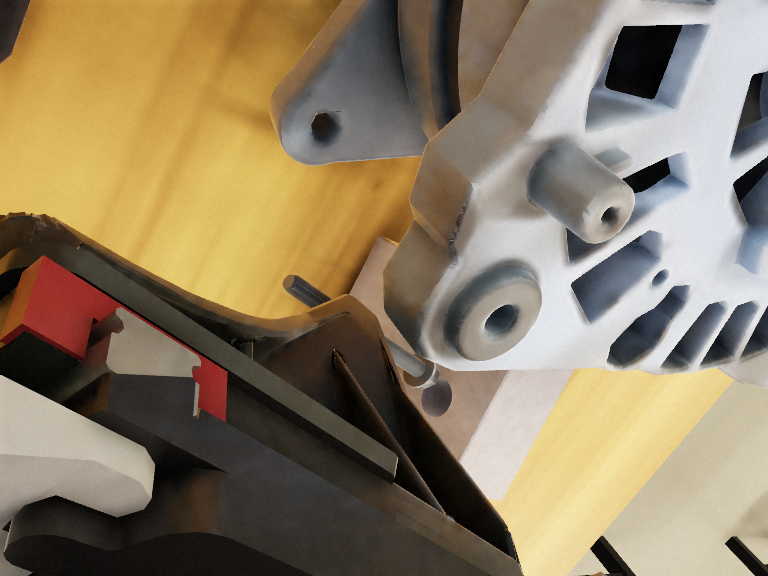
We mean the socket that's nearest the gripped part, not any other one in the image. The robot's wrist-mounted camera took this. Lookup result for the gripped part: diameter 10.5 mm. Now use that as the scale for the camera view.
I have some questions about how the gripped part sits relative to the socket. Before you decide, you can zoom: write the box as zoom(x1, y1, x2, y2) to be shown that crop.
zoom(340, 310, 500, 470)
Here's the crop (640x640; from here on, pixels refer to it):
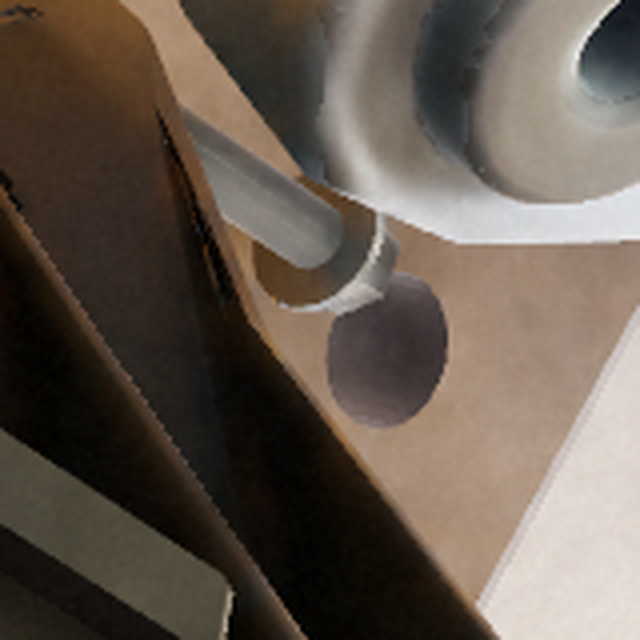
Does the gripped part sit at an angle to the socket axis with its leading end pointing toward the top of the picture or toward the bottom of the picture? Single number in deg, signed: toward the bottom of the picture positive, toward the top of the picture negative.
12
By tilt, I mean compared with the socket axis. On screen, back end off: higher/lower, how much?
Higher, 12°
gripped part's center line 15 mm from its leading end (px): (240, 186)
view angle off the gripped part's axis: 40 degrees
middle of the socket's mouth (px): (385, 349)
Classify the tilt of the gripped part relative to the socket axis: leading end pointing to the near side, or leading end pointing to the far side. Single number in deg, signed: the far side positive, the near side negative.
4
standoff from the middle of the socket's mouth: 9.4 mm
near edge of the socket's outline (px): (445, 365)
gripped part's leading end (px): (360, 267)
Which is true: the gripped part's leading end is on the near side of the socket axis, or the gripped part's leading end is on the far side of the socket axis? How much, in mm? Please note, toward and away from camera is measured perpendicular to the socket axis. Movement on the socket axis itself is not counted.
near side, 4.1 mm
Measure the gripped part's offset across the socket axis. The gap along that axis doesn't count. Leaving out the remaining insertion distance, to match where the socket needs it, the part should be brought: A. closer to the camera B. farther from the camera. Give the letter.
B
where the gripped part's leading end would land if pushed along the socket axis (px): (444, 290)
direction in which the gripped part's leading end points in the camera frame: [0.58, 0.44, 0.68]
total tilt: 12 degrees
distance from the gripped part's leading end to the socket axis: 6.6 mm
